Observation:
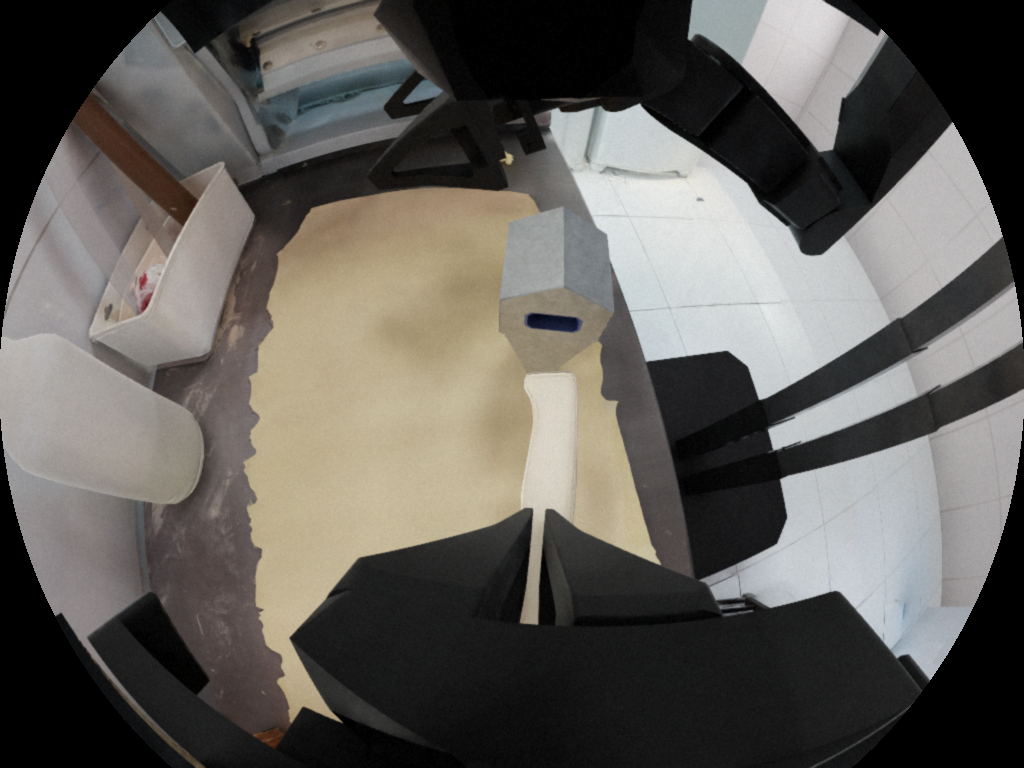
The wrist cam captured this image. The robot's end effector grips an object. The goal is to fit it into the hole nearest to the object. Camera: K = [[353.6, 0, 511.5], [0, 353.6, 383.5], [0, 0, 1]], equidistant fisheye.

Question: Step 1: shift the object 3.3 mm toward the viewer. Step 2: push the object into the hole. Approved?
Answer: No. That move goes the wrong way. Tilt the object's tail end 7 degrees away from the viewer, pivoting on its leading end. Twist it 18 degrees clockwise, as seen from its tail end. Move the object 3.3 mm away from the viewer. Then guide it straight in.
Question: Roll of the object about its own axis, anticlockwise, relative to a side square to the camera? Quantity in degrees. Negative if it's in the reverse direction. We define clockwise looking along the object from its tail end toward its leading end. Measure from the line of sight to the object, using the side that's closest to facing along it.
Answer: +10
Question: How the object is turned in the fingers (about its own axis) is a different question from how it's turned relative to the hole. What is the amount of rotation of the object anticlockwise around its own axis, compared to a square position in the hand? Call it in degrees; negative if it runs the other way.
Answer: +10
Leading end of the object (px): [551, 374]
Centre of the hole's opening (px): [553, 322]
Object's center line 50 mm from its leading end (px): [544, 498]
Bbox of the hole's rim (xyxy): [527, 313, 579, 331]
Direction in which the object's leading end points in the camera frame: [0.09, -0.89, 0.45]
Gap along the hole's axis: 26.5 mm
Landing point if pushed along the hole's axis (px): [553, 319]
